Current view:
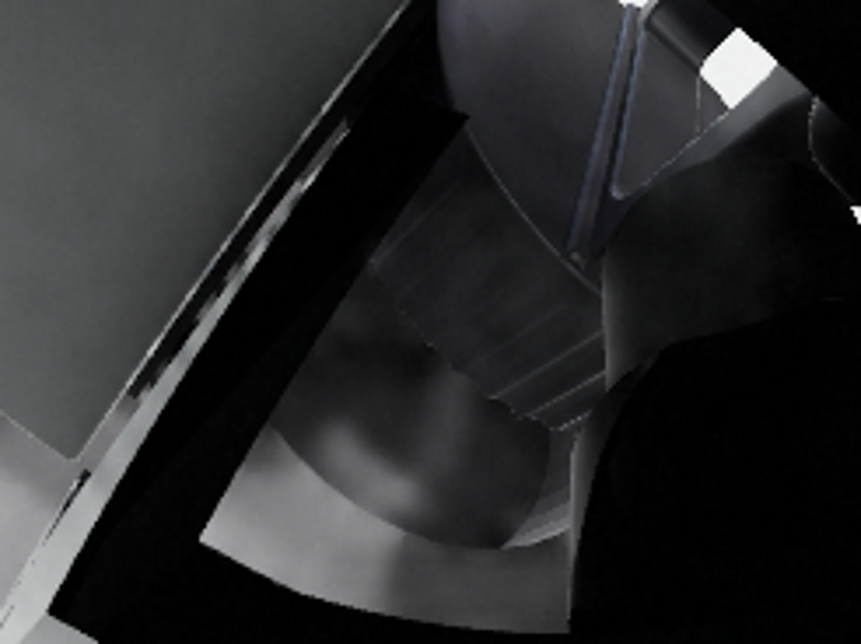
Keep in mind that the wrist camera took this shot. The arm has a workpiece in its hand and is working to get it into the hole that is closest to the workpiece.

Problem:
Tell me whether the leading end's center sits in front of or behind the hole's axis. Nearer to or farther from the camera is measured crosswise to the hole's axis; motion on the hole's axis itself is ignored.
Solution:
behind

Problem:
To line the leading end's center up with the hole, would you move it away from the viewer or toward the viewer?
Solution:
toward

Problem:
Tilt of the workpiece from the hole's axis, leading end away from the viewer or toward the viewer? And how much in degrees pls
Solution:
0°
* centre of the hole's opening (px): (449, 305)
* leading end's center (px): (544, 225)
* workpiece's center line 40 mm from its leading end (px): (744, 49)
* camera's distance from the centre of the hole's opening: 12.0 cm
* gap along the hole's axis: 1.48 cm
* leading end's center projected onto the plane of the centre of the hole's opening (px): (484, 274)
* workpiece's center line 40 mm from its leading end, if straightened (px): (747, 52)
